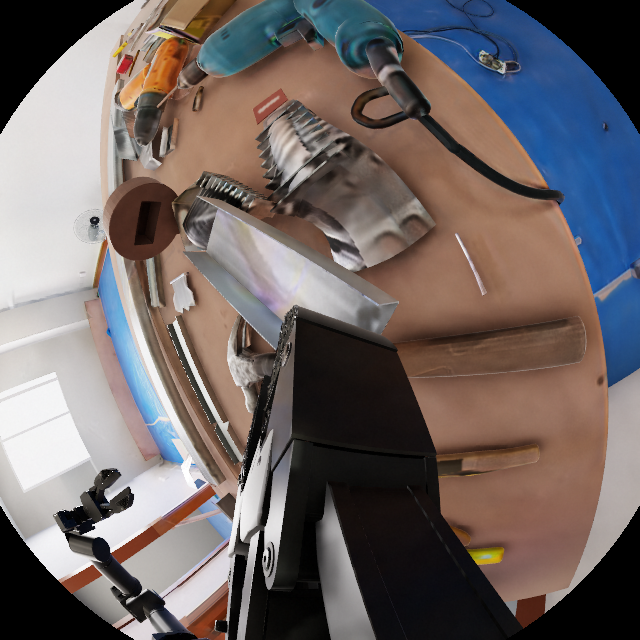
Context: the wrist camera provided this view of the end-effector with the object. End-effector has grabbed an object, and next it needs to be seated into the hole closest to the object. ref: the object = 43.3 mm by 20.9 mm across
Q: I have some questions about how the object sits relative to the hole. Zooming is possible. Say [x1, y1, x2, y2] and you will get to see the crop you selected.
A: [70, 60, 410, 400]
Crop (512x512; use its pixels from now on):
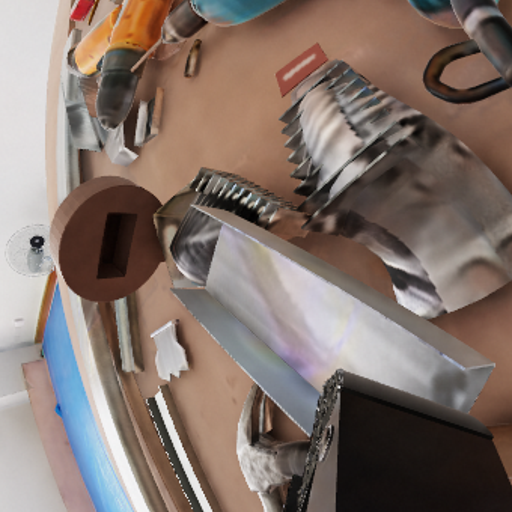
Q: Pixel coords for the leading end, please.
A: [197, 249]
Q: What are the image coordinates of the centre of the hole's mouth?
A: [116, 246]
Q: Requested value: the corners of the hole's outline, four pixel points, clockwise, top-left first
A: [107, 212], [138, 213], [125, 276], [96, 279]
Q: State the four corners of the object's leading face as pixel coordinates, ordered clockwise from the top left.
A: [190, 204], [227, 210], [205, 290], [169, 289]
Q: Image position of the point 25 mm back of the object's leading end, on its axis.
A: [218, 265]
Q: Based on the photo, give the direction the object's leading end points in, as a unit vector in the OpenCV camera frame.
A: [-0.70, -0.55, 0.46]
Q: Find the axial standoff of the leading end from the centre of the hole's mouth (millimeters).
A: 77.4
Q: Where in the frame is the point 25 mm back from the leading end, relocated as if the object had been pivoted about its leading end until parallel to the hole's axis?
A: [225, 268]
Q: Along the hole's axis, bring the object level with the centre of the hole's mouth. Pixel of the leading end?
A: [138, 208]
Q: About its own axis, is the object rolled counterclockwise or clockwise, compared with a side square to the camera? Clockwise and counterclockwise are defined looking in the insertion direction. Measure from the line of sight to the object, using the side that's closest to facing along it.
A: Counterclockwise
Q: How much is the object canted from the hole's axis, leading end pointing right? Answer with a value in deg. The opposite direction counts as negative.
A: 5
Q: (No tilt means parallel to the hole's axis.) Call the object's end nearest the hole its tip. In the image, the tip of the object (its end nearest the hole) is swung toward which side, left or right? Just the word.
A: right
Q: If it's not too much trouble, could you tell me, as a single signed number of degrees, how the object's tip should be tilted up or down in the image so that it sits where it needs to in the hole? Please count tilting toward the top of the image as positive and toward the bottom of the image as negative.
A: +9°
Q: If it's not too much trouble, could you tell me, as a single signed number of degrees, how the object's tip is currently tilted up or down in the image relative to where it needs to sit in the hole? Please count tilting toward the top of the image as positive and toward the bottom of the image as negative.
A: -9°
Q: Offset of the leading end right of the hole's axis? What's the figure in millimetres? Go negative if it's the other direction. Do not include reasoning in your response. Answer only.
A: 24.5
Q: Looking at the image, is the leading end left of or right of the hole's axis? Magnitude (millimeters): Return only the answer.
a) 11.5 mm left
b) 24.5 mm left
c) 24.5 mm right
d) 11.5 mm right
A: c
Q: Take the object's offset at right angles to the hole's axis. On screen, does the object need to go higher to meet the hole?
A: No
